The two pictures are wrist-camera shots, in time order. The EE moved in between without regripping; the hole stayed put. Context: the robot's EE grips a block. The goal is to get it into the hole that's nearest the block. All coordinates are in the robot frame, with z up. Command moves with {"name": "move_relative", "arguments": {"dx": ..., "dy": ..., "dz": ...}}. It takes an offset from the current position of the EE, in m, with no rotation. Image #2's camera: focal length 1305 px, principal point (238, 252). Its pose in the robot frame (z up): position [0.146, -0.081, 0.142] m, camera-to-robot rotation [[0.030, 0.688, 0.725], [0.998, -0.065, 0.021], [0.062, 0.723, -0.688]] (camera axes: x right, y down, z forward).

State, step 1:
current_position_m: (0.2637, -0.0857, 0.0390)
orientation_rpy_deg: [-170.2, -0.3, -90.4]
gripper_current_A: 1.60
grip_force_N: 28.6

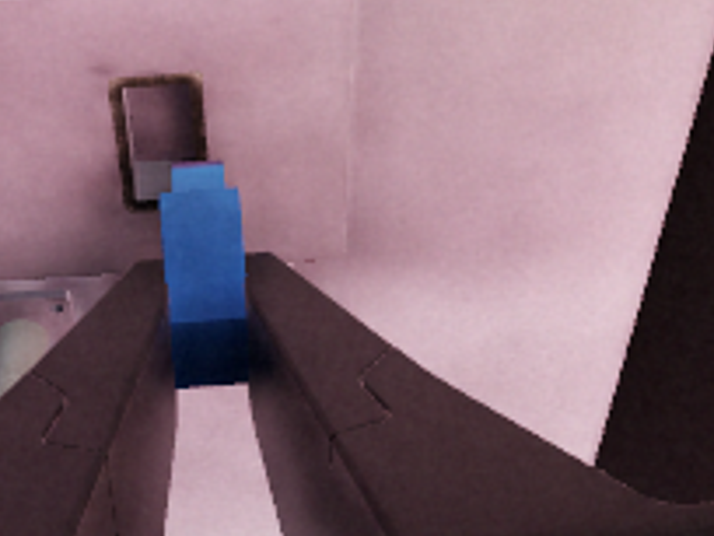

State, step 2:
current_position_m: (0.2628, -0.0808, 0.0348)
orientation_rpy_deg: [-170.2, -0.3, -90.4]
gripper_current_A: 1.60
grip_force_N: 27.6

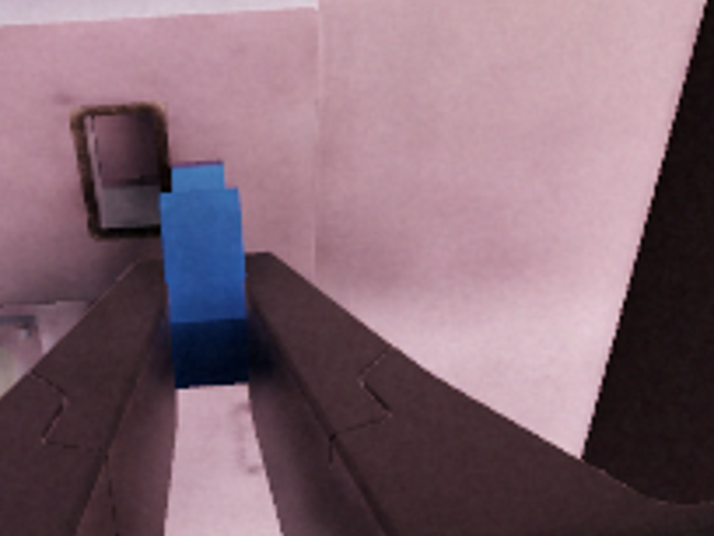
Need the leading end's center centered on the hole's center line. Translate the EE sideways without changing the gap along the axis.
{"name": "move_relative", "arguments": {"dx": -0.0020, "dy": -0.0095, "dz": 0.0000}}
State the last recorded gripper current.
1.60 A
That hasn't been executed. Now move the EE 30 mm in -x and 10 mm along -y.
{"name": "move_relative", "arguments": {"dx": -0.0300, "dy": -0.0100, "dz": 0.0000}}
